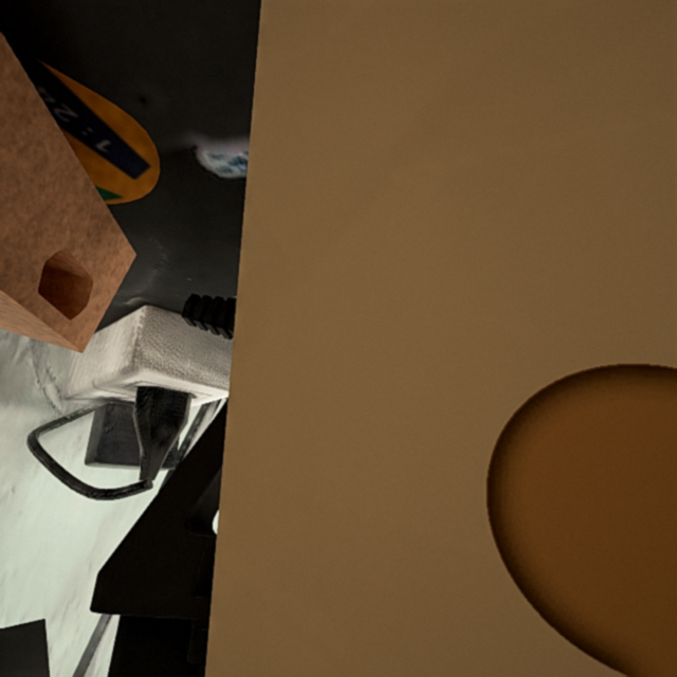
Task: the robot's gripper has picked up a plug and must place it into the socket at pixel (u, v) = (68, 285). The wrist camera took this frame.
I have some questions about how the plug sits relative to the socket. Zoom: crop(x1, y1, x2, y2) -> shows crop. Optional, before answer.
crop(10, 170, 280, 440)
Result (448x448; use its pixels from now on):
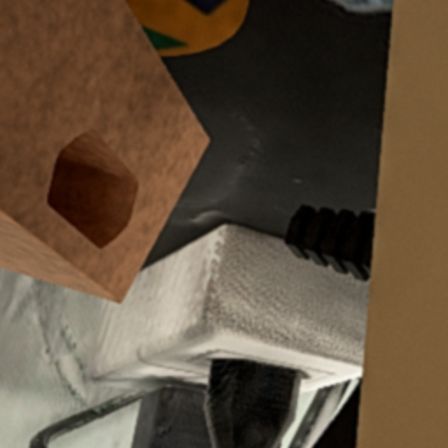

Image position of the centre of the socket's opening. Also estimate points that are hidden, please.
(97, 191)

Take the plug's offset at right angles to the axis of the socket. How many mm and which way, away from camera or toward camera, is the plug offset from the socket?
21 mm away from the camera.

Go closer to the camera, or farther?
Closer.

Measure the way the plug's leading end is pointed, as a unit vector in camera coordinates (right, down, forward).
[-0.96, -0.22, 0.18]

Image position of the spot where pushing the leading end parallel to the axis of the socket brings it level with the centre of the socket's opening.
(164, 190)

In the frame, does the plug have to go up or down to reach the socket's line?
It has to go down in the frame.

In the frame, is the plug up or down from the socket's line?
It's up from the line in the frame.

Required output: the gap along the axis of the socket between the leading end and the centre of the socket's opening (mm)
30 mm

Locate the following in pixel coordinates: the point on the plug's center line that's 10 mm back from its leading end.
(343, 241)

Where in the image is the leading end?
(300, 231)

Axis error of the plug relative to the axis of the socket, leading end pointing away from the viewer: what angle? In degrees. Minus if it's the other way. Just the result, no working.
+10.2

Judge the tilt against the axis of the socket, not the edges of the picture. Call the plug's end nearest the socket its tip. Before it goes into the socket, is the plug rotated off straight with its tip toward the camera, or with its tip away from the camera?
It's rotated with its tip away from the camera.
